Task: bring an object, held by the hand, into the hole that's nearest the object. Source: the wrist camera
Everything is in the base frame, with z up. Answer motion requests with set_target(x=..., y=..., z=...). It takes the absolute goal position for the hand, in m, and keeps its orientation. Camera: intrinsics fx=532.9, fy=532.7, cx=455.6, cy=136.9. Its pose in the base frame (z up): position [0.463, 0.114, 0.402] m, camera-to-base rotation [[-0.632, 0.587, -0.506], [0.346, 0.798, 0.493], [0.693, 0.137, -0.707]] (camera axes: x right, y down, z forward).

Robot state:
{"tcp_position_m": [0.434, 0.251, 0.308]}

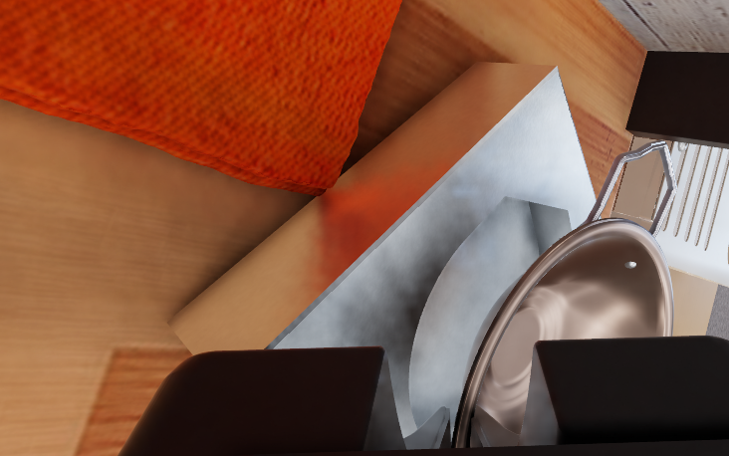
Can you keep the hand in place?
set_target(x=0.434, y=0.251, z=0.308)
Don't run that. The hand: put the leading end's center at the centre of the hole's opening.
set_target(x=0.432, y=0.246, z=0.305)
